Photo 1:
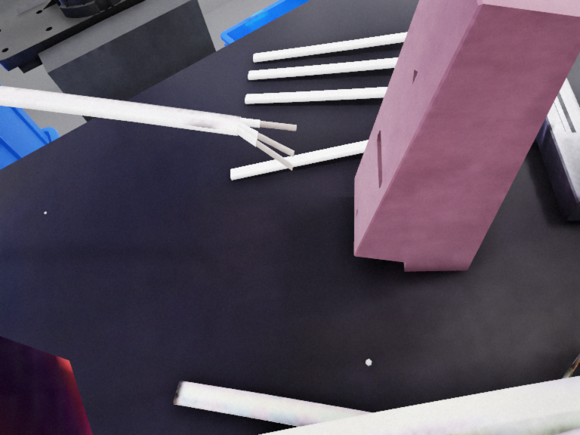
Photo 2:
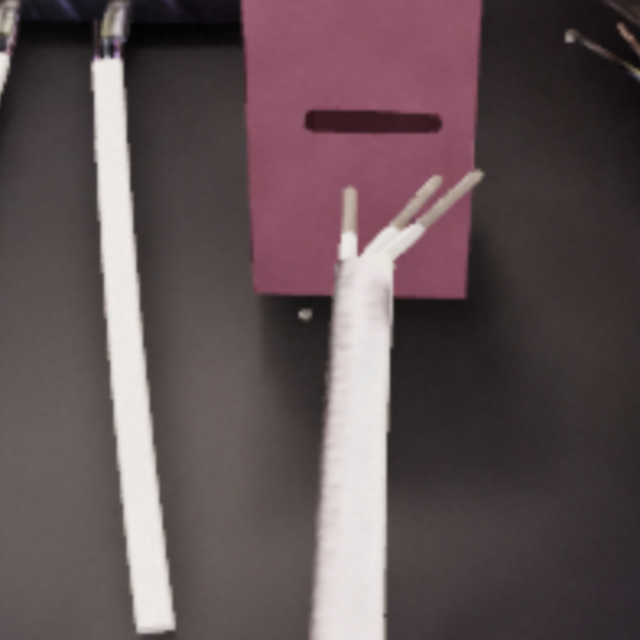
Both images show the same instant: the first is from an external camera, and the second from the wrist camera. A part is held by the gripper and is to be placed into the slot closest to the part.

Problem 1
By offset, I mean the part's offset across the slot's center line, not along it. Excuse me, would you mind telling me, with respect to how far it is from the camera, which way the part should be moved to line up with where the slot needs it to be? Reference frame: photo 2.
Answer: Farther from the camera

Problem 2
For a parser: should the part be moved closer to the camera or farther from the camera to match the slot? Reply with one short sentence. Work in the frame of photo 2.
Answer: It should be moved farther from the camera.

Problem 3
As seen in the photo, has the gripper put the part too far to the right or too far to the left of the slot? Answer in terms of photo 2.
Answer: It has put it too far to the right.
